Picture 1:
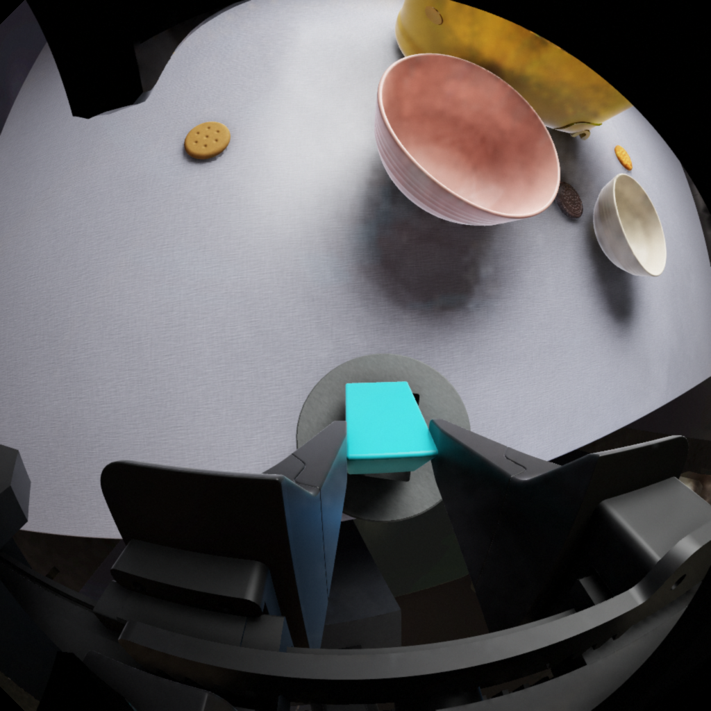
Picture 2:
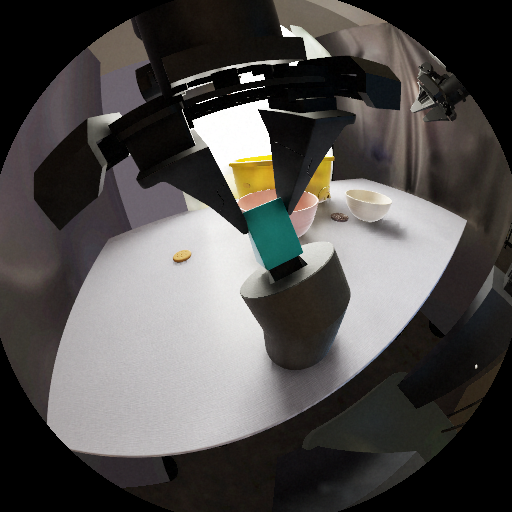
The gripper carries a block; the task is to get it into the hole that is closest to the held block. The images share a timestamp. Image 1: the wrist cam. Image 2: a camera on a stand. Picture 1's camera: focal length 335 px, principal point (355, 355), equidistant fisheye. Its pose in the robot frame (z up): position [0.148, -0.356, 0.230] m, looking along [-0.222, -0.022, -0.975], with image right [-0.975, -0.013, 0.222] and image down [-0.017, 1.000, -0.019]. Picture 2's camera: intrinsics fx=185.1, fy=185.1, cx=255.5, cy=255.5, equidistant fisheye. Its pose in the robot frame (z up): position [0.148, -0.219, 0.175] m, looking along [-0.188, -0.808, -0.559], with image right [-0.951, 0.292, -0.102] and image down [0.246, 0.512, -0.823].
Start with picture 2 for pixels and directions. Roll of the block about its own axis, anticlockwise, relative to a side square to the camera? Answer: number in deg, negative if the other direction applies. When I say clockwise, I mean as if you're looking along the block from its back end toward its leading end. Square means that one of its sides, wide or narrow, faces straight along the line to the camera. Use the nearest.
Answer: 12
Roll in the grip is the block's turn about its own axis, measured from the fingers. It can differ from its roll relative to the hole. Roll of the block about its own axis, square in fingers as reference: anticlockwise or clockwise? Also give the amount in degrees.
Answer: anticlockwise, 1°
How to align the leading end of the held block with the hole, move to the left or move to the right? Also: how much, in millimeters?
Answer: right, 2 mm
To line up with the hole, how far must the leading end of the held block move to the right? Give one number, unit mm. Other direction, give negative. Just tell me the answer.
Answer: 2
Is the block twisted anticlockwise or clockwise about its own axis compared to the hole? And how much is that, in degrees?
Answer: anticlockwise, 12°
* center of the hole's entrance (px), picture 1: (383, 432)
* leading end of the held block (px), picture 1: (379, 426)
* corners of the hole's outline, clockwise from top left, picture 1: (359, 386), (419, 394), (409, 481), (344, 472)
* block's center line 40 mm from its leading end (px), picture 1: (388, 394)
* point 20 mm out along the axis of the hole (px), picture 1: (383, 420)
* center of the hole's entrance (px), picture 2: (284, 266)
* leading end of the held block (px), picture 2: (277, 258)
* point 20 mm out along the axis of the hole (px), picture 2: (273, 244)
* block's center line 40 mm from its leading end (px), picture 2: (256, 210)
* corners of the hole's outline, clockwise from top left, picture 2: (267, 267), (295, 252), (308, 264), (270, 284)
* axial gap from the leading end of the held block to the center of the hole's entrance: 8 mm
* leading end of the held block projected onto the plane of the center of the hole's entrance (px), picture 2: (282, 267)
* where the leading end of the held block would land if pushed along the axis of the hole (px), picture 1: (379, 431)
